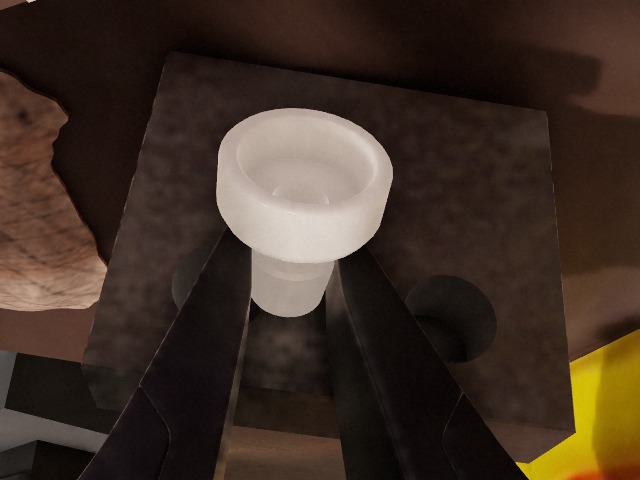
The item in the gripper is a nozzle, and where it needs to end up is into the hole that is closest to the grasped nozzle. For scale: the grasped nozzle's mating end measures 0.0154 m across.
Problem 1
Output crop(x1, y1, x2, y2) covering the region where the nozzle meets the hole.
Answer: crop(50, 50, 440, 440)
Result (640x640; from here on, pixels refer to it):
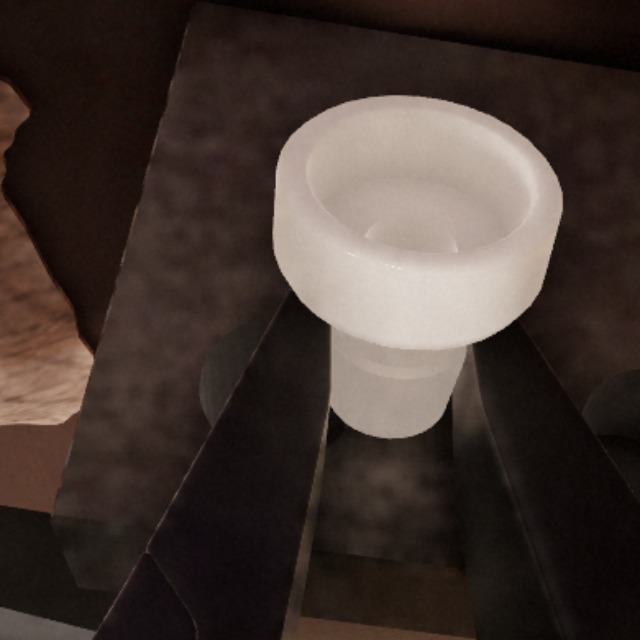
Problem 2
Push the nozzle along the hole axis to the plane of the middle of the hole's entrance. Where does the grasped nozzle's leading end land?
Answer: [384, 408]
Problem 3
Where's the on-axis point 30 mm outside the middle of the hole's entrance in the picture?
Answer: [285, 218]
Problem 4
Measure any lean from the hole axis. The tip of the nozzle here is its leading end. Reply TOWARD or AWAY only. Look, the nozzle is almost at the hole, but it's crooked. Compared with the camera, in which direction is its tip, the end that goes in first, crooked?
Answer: TOWARD
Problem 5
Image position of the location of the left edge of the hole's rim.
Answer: [200, 377]
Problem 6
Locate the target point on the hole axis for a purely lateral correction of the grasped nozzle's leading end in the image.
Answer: [281, 372]
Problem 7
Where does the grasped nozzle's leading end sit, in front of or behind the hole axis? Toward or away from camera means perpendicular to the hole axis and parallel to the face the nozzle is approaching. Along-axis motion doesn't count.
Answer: In front
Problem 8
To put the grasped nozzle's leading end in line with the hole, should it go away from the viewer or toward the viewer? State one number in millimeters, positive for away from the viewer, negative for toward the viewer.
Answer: 1
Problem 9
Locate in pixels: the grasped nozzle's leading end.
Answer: [386, 396]
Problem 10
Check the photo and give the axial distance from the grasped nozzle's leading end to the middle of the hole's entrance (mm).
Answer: 3
